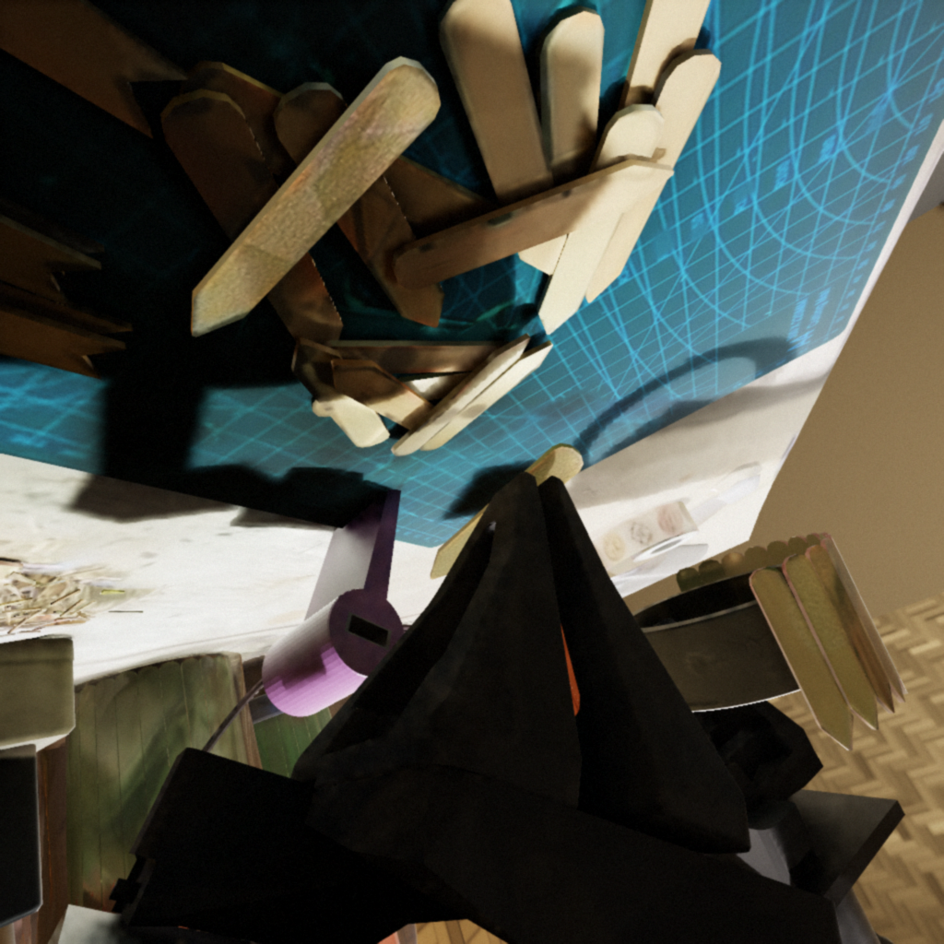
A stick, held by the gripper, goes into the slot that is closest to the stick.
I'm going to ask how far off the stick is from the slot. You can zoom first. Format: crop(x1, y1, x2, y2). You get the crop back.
crop(320, 530, 490, 700)
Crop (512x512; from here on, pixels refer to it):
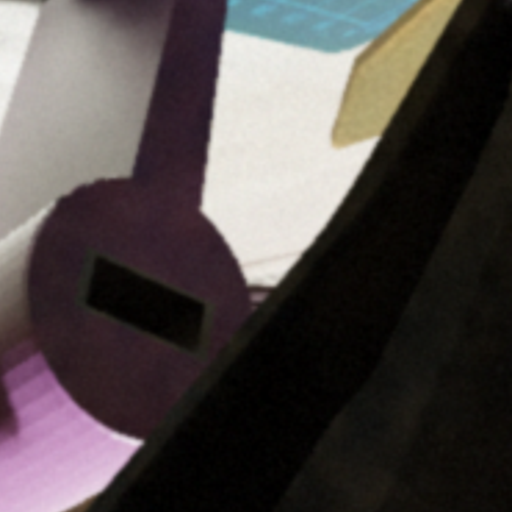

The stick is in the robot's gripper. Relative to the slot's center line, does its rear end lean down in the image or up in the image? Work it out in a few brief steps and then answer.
Leading end at (333, 141)
10 mm back along its center line: (401, 82)
If it were straight, that would be at (401, 97)
The difference has a component of 13.2 px up in the image
At about 10.71 px/mm, that's 13.2 / 10.71 = 1.2 mm
Its rear end leans asin(1.2 / 10) = 7° that way, so its leading end points down in the image
So: Up

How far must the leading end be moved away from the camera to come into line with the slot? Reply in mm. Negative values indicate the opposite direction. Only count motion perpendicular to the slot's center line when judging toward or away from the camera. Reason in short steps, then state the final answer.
Leading end at (333, 141), slot at (147, 304)
Gap along the axis ≈ 30.8 mm
Pushed straight in, it lands at (152, 260)
Its miss has a component of 26.5 px farther from the camera
Scale that way ≈ 7.5 px/mm
Offset = 26.5 / 7.5 = 3.5 mm
So: -3.5

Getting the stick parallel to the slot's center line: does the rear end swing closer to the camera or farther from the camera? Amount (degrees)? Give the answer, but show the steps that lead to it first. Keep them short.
If it were straight, the stick would be seen about 48° from end-on
It's seen about 57° from end-on
Its rear end leans 57 - 48 = 9° farther from the camera, so its leading end points closer to the camera
So: 9° closer

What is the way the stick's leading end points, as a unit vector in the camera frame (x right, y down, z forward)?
[-0.67, 0.64, 0.38]

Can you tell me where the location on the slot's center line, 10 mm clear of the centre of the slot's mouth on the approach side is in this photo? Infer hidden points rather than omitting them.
(203, 269)

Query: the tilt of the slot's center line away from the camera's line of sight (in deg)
40

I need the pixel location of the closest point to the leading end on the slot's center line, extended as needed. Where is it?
(332, 188)
